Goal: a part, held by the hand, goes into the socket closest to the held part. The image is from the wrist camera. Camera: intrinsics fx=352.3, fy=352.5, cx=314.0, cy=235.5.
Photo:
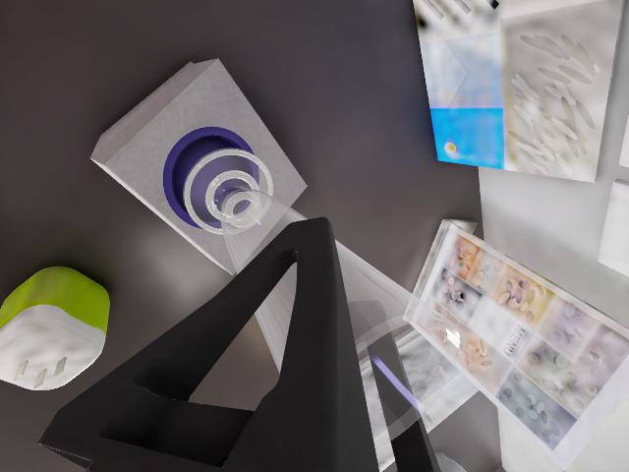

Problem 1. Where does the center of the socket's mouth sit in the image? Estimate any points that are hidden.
(215, 180)
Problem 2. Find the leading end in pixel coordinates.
(230, 193)
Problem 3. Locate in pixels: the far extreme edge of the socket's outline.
(250, 192)
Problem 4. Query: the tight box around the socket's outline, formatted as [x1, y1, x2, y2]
[171, 135, 253, 221]
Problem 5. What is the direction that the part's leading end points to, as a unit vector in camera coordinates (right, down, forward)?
[-0.46, -0.44, 0.77]
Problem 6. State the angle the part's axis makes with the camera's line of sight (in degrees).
25°
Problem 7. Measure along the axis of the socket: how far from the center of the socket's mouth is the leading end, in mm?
20 mm
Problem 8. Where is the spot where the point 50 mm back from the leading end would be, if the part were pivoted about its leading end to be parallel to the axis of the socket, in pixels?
(280, 210)
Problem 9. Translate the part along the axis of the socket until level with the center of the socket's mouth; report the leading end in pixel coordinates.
(215, 187)
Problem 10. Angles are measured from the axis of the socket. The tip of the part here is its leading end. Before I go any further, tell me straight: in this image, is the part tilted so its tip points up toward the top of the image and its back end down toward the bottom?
Yes
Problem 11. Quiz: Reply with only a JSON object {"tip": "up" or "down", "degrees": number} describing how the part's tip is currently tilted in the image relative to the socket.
{"tip": "up", "degrees": 13}
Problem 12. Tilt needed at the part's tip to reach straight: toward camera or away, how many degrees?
Toward, 8°
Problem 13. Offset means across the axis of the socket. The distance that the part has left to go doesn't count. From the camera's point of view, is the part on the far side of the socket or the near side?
The far side
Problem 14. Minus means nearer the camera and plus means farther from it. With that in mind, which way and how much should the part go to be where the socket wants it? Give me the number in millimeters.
-1 mm
